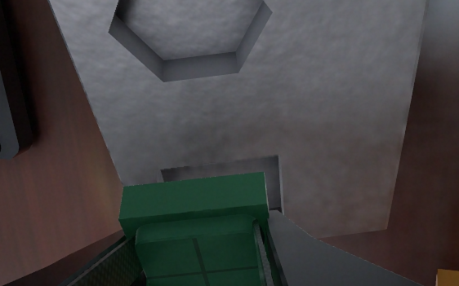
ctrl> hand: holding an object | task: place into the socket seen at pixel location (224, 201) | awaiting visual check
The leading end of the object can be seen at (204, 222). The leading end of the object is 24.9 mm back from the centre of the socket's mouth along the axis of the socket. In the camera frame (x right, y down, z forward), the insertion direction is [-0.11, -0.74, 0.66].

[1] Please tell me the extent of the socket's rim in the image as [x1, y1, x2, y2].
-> [153, 154, 284, 241]

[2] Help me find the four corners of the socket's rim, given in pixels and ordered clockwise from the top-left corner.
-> (153, 170), (280, 154), (284, 227), (176, 241)

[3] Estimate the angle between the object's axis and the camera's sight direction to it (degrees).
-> 51°

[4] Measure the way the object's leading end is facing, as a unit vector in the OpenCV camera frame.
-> [-0.06, -0.71, 0.71]

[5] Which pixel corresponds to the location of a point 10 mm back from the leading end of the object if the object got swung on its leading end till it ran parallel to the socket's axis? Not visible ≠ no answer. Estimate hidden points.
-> (206, 258)

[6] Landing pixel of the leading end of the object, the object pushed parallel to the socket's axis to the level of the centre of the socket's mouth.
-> (200, 147)

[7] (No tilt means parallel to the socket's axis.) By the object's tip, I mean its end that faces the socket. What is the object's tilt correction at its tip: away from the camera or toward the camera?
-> The tip needs 3° toward the camera.

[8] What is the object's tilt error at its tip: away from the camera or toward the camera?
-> The tip is off by 3° away from the camera.

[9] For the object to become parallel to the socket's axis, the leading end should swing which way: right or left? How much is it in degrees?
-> Left, 3°

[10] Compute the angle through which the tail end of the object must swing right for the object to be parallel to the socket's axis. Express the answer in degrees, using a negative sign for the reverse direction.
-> 3

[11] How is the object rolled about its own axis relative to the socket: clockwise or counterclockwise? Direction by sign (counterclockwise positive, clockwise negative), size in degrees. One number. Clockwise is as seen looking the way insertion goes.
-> 1

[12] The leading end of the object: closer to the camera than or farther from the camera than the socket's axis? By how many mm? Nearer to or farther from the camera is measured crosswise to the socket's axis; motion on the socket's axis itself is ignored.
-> Closer, 24 mm

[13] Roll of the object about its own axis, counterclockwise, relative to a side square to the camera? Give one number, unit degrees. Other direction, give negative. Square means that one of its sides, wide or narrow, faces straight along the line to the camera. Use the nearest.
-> 10
